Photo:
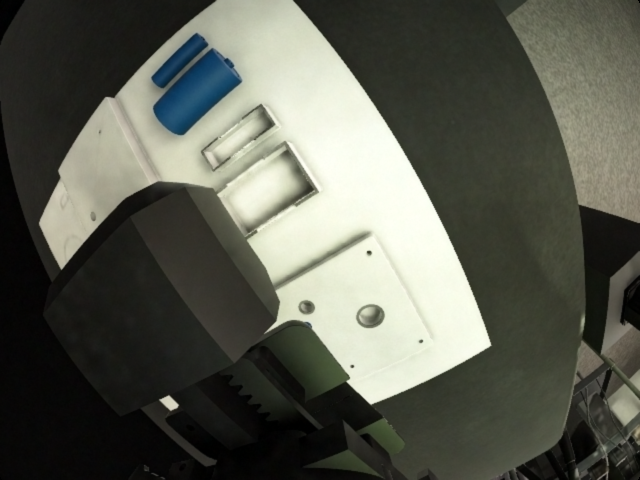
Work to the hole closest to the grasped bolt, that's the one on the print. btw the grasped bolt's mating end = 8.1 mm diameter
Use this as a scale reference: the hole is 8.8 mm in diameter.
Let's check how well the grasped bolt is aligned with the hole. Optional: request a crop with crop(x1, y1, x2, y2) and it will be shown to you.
crop(280, 250, 380, 350)
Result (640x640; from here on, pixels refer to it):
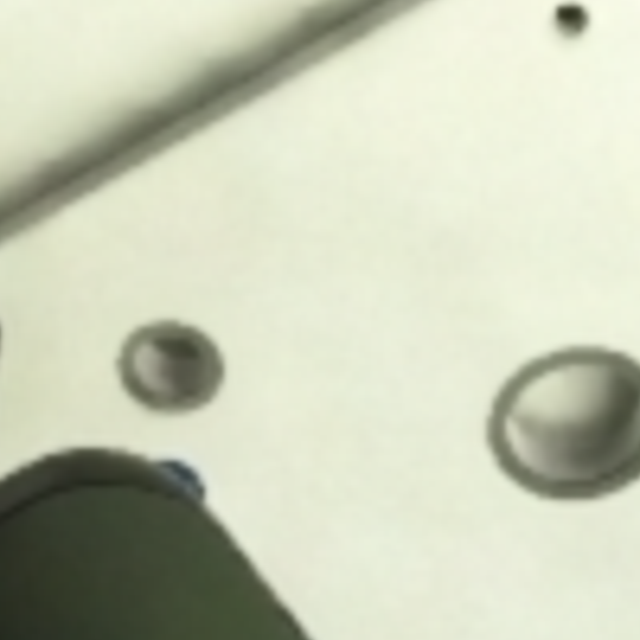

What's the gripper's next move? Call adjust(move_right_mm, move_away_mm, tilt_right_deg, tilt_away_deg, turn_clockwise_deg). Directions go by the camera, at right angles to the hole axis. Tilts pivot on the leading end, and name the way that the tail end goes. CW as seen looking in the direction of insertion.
adjust(-2.6, 3.6, 2, 0, 0)
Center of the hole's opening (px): [170, 368]
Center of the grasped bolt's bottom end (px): [165, 490]
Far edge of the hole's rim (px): [163, 399]
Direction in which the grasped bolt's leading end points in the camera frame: [0.11, -0.27, 0.96]
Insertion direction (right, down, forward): [0.08, -0.28, 0.96]
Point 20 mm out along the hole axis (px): [147, 459]
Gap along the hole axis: 3.02 cm
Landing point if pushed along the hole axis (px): [198, 348]
